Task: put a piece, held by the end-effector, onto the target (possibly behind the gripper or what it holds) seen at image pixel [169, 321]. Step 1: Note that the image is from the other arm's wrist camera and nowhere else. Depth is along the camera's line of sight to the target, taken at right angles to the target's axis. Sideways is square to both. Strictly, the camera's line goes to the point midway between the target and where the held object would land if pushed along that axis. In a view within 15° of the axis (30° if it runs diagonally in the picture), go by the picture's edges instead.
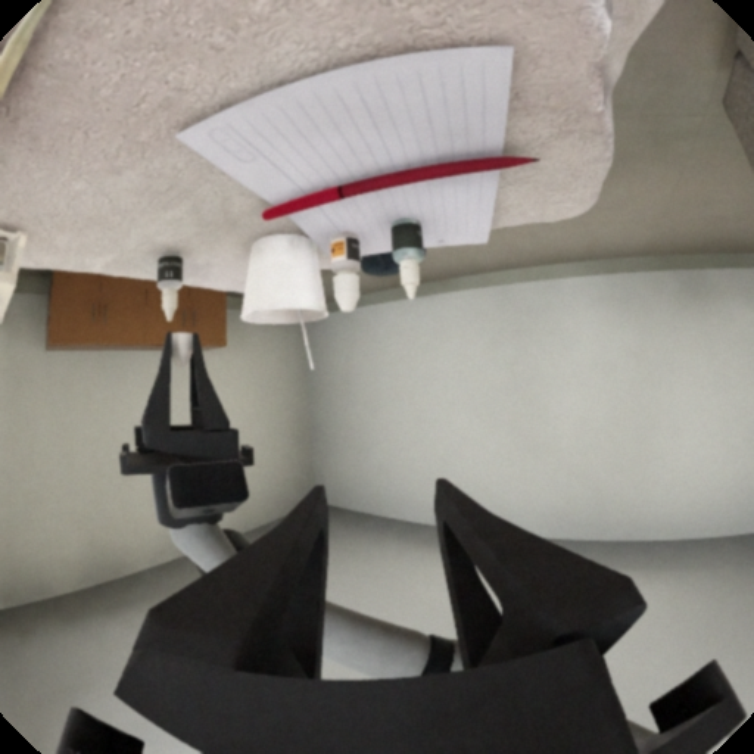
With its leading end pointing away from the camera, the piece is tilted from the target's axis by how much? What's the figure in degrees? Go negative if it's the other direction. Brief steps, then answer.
If it were straight, the piece would be seen about 82° from end-on
It's seen about 81° from end-on
Its rear end leans 82 - 81 = 1° towards the camera, so its leading end points away from the camera
=> +1
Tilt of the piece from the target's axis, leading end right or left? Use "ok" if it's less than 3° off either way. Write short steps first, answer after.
Leading end at (181, 334)
20 mm back along its center line: (181, 359)
If it were straight, that would be at (181, 359)
The difference has a component of 0.4 px left
At about 1.21 px/mm, that's 0.4 / 1.21 = 0.3 mm
Its rear end leans asin(0.3 / 20) = 1° that way, so its leading end points right
=> ok
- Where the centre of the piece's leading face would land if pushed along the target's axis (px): (181, 319)
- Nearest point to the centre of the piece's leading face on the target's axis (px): (169, 335)
